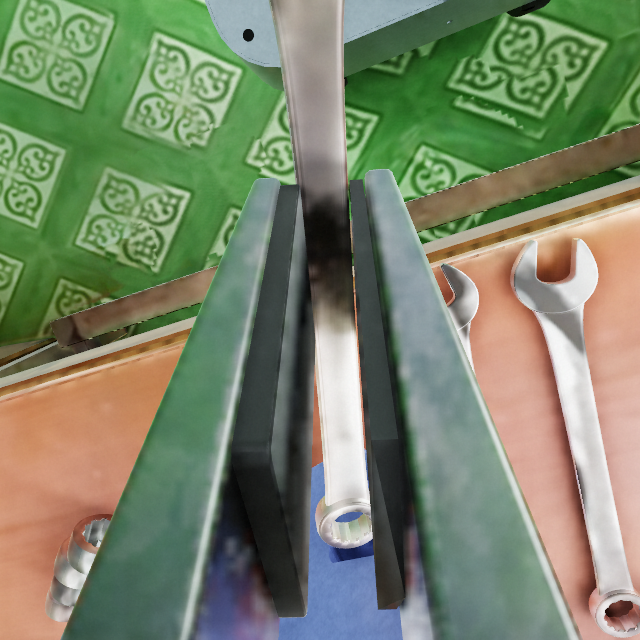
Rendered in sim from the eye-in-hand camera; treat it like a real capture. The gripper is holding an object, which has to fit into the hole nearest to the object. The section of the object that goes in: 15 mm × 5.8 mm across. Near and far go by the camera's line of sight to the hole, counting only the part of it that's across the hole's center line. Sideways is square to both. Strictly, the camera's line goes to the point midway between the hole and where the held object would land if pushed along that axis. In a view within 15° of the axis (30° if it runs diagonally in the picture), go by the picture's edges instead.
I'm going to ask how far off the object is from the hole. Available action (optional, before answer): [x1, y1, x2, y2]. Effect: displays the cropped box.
[170, 300, 510, 640]
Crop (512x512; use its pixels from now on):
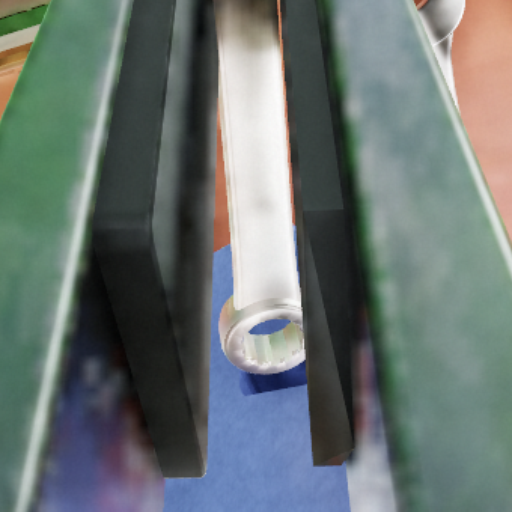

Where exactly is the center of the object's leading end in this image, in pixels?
[272, 361]

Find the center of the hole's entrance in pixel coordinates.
[284, 369]

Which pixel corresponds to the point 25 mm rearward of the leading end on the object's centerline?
[261, 239]

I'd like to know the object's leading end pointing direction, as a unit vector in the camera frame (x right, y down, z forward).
[0.09, 0.88, 0.47]

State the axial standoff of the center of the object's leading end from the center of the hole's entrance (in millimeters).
9

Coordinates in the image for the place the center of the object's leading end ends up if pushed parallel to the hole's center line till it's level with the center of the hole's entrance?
[288, 392]

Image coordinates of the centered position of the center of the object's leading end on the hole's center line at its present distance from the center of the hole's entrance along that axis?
[269, 338]

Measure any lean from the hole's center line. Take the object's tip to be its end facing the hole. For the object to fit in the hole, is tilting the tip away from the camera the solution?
Yes

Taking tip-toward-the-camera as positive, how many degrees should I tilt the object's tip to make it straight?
-2 degrees

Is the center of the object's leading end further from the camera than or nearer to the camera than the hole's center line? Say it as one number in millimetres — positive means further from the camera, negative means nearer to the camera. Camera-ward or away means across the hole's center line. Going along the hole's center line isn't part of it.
-4

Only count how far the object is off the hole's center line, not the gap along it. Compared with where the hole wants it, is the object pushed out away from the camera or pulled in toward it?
Pulled in

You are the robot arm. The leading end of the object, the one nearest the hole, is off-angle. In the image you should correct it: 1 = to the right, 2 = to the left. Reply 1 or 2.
1

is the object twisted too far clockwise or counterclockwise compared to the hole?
counterclockwise

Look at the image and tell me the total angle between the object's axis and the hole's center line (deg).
14
